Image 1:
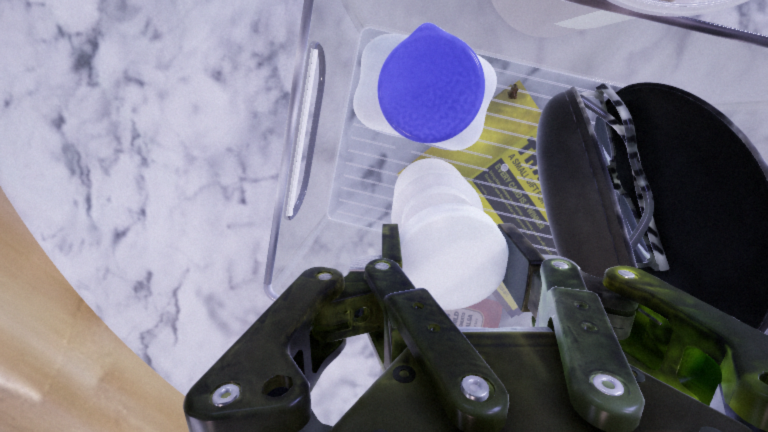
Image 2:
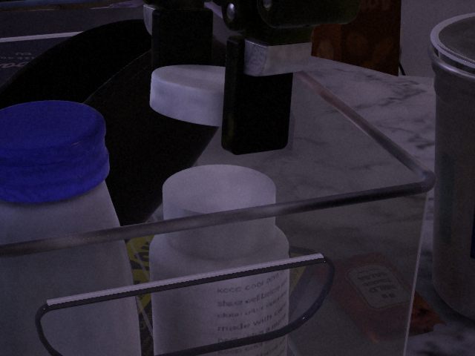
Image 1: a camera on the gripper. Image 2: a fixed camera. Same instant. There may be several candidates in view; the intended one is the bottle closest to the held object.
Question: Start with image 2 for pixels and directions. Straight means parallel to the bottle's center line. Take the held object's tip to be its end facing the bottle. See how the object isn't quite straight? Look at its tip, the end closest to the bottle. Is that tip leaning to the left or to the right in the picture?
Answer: Left
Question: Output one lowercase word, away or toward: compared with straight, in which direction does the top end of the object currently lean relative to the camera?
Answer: away
